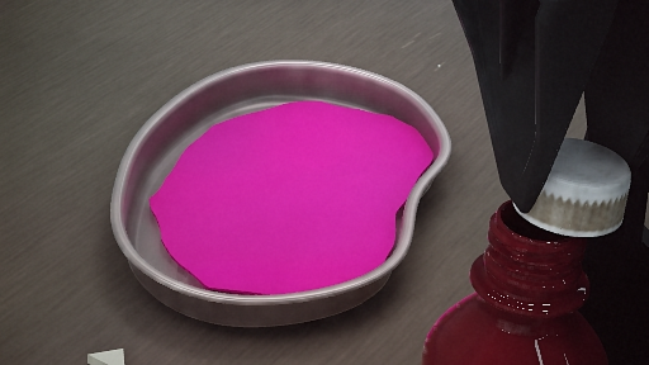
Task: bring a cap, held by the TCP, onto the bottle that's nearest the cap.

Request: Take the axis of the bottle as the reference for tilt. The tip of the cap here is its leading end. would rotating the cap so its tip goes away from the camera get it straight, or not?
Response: yes
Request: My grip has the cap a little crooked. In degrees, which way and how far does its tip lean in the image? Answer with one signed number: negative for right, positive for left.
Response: 2°
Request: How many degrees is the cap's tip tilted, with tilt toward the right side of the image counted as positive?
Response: -2°
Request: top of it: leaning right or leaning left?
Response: right
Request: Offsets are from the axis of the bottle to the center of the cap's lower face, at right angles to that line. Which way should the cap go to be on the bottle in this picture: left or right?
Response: left
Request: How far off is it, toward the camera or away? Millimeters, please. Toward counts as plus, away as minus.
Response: -2 mm
